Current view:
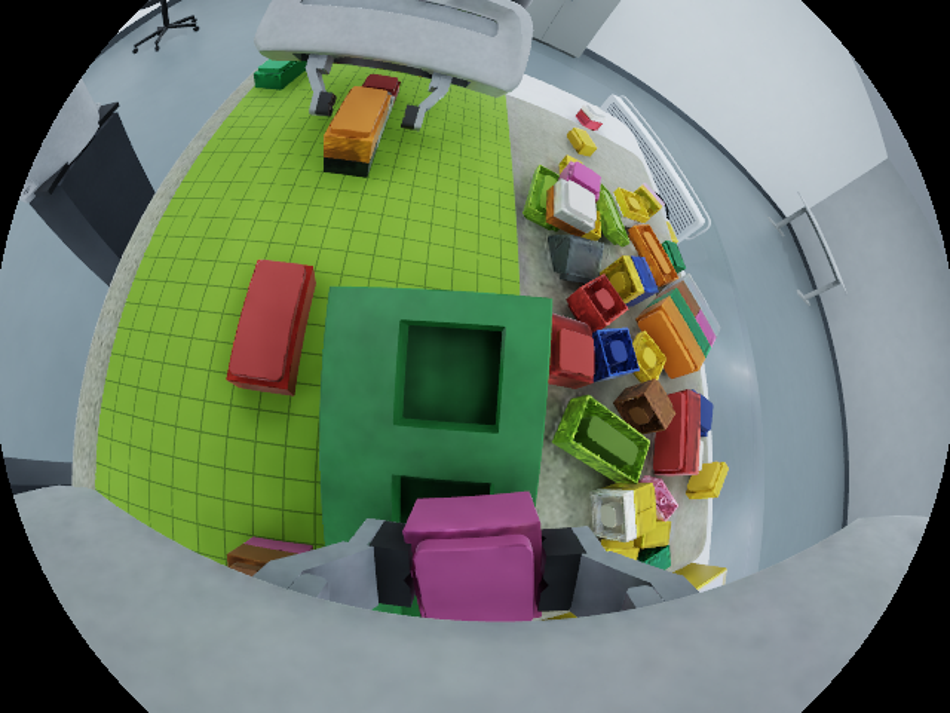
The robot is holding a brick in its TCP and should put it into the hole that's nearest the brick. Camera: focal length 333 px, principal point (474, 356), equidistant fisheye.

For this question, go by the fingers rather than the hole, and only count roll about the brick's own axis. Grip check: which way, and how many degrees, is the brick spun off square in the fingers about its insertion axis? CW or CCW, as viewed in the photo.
CCW 7°
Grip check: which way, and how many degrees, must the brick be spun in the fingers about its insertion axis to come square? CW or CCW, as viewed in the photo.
CW 7°
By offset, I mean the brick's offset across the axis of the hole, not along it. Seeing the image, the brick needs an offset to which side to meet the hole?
The left
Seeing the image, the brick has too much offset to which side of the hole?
The right
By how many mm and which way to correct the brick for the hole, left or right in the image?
11.9 mm left
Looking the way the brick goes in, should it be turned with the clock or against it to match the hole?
With it
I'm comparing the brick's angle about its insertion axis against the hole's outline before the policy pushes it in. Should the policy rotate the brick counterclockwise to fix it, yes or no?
No.
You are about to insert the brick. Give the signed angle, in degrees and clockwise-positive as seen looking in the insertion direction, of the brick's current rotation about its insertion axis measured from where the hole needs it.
-9°
